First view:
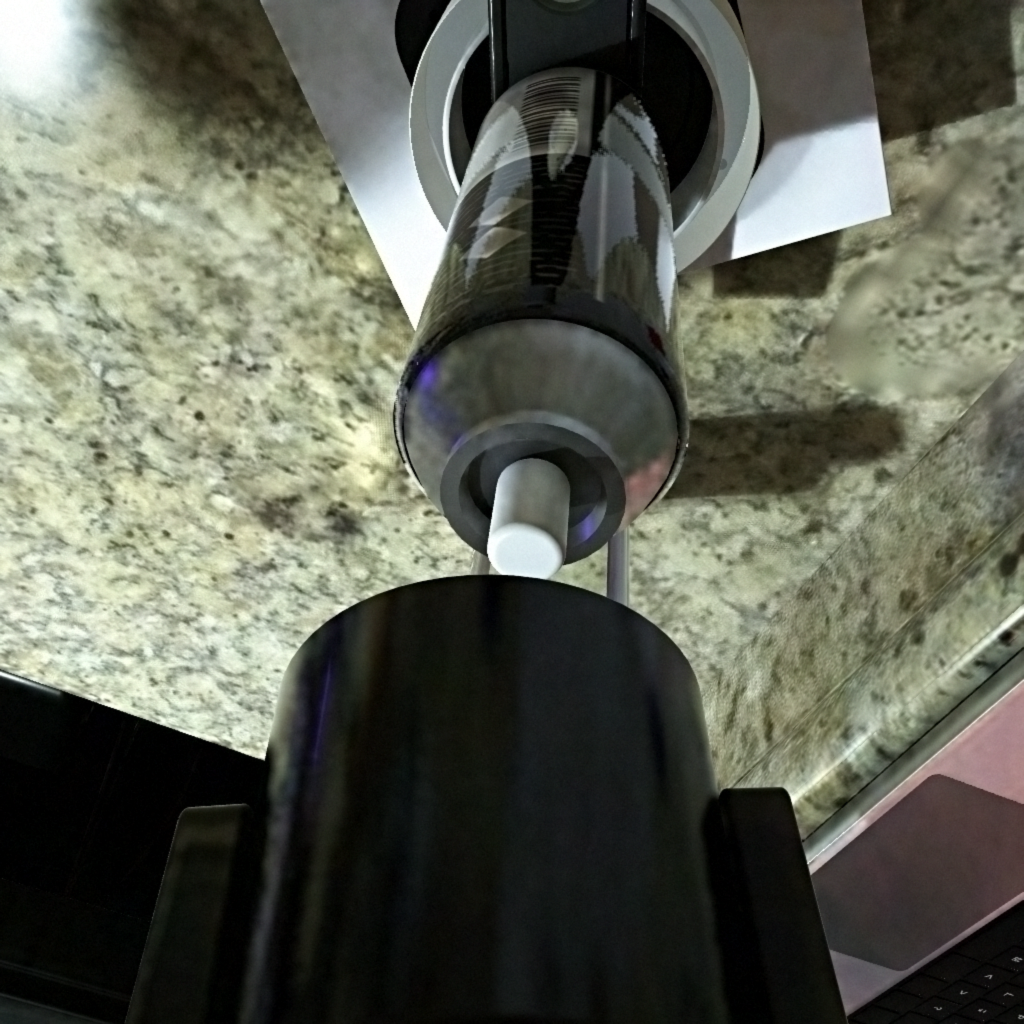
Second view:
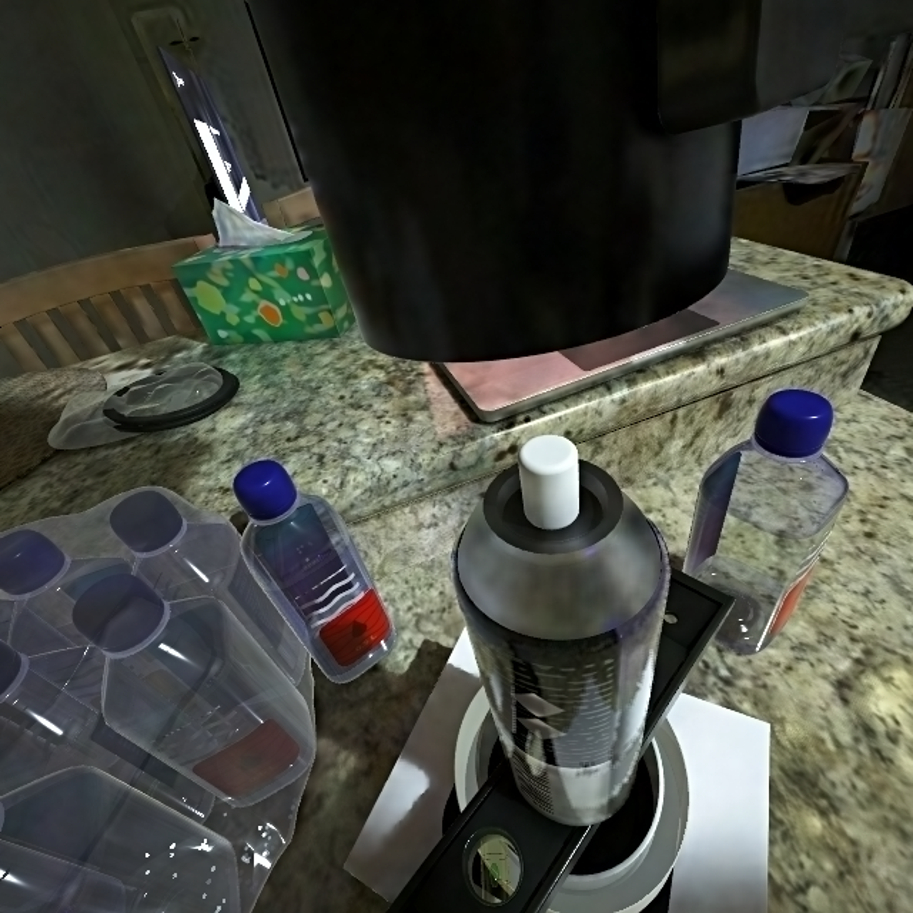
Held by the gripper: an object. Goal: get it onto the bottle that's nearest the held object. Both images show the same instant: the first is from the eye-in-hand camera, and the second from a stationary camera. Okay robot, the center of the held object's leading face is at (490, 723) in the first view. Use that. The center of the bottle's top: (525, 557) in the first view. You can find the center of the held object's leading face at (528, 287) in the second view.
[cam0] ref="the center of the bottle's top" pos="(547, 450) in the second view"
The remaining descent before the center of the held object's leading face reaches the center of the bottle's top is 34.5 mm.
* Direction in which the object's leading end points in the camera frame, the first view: [0.00, -0.66, 0.75]
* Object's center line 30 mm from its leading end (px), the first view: (487, 964)
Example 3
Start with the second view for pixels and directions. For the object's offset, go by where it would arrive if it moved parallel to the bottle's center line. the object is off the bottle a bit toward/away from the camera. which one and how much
toward, 3.7 mm
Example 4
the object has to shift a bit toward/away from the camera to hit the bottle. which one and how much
away, 3.7 mm
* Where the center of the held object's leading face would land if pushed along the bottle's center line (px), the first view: (514, 539)
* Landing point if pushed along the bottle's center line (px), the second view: (542, 462)
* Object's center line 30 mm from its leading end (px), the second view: (494, 21)
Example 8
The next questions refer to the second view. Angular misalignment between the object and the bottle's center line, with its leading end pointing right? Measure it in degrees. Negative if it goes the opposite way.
3
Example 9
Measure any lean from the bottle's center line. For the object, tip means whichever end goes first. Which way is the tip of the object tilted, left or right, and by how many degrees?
Right, 3 degrees
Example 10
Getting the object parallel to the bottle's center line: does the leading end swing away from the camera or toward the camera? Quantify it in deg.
Away, 5°
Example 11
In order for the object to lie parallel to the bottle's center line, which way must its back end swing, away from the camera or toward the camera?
Toward
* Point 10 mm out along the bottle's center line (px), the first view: (519, 604)
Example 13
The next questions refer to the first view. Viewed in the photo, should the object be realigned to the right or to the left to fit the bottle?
Right
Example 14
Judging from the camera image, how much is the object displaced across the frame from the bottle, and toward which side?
1.9 mm toward the left
